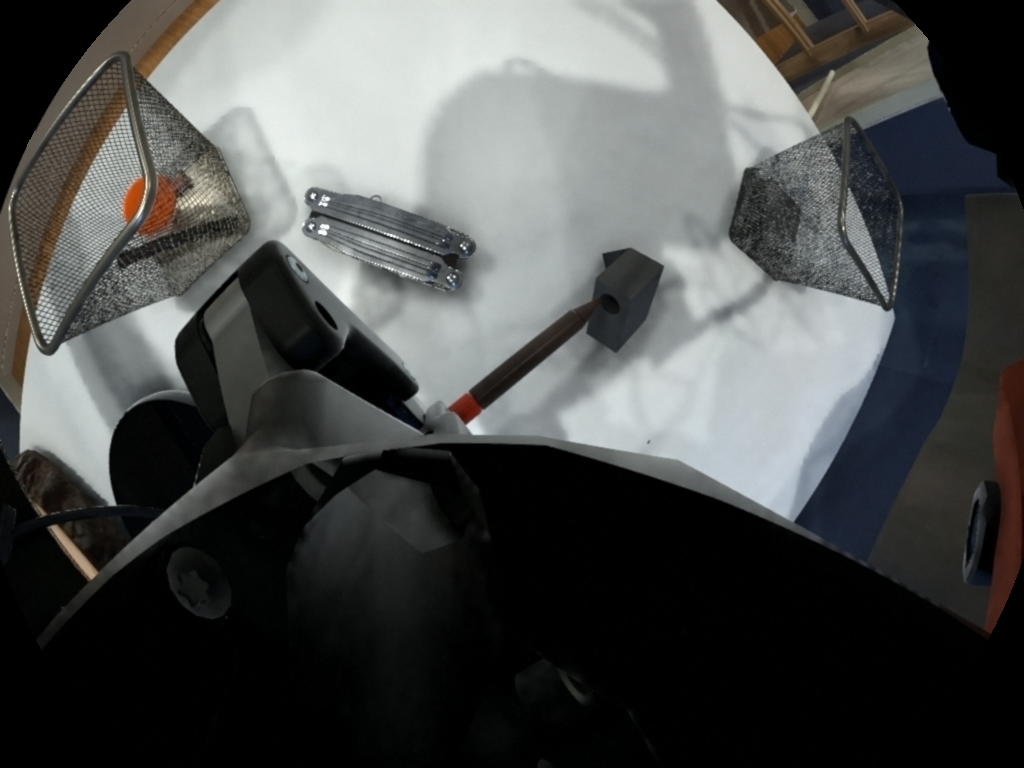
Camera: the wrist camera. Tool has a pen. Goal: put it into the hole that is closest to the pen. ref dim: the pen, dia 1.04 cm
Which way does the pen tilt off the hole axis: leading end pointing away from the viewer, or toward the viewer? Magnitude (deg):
Toward, 9°
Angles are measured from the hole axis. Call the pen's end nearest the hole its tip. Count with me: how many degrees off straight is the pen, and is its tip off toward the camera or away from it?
9 degrees, toward the camera.
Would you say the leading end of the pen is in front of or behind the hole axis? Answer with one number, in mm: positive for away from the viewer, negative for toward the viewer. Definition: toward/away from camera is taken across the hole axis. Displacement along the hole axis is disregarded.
-3.5
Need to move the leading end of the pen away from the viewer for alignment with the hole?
Yes
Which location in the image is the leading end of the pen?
(600, 299)
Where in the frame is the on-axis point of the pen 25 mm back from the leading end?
(562, 329)
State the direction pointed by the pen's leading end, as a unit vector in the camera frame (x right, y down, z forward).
[0.75, -0.62, 0.21]
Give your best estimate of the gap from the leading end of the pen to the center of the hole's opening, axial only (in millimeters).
5.0 mm
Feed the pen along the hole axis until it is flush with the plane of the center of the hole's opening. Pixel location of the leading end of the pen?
(606, 293)
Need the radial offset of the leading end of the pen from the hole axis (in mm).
5.9 mm
